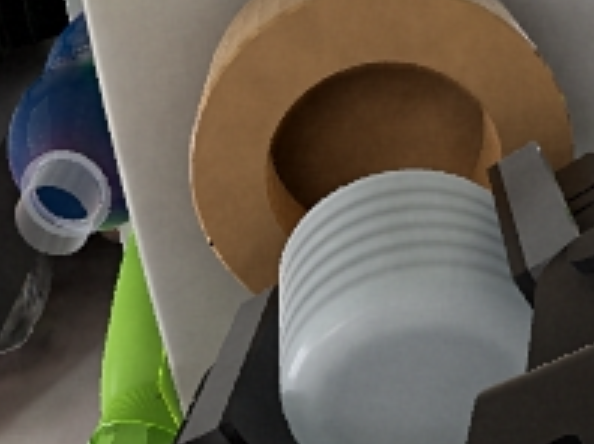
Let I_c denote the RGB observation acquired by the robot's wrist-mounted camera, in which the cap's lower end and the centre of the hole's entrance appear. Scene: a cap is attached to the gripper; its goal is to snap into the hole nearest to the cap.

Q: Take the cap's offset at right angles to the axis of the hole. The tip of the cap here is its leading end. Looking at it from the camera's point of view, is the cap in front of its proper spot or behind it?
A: behind

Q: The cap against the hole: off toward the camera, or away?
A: away

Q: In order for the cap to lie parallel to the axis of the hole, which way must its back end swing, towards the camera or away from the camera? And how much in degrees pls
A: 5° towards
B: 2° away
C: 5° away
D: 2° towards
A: A

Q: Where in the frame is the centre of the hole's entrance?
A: (384, 175)

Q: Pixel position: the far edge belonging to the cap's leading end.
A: (424, 370)

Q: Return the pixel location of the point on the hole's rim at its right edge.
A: (502, 152)

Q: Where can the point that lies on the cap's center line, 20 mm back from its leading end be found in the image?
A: (425, 391)

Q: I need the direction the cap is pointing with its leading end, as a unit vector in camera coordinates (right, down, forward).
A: [-0.10, -0.36, 0.93]

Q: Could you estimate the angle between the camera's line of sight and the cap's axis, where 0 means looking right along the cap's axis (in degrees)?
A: 37°

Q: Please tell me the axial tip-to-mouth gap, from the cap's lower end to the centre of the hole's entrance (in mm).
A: 14.6 mm

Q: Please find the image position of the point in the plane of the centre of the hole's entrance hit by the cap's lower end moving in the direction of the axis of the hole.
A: (394, 222)
